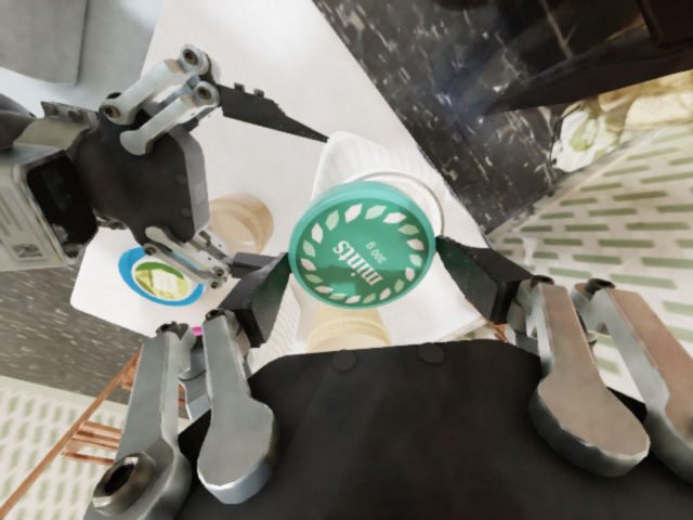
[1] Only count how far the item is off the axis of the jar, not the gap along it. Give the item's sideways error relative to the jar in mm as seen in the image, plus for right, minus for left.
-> -15 mm
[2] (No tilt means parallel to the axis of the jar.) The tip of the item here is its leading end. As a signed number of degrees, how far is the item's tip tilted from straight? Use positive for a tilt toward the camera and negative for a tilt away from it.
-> +3.8°
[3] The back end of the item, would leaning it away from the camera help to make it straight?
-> No
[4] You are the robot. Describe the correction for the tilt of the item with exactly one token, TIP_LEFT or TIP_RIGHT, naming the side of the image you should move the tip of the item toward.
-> TIP_LEFT
